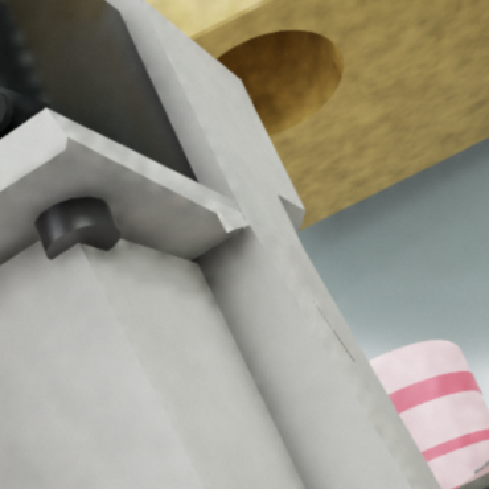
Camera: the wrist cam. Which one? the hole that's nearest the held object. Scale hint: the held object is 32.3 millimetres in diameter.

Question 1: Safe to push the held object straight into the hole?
Yes. It's lined up and straight, so push it straight in.
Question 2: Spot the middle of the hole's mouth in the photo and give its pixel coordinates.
(269, 89)
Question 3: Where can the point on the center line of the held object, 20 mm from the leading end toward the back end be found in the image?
(426, 454)
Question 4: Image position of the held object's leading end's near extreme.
(380, 352)
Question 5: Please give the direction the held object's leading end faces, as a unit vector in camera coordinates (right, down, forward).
[-0.40, -0.88, 0.26]
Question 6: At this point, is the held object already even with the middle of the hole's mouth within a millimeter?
no
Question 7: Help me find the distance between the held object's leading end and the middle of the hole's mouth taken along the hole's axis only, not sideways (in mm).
75 mm
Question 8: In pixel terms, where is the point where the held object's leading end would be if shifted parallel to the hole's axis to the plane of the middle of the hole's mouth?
(264, 95)
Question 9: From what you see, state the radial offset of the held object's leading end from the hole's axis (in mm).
2 mm
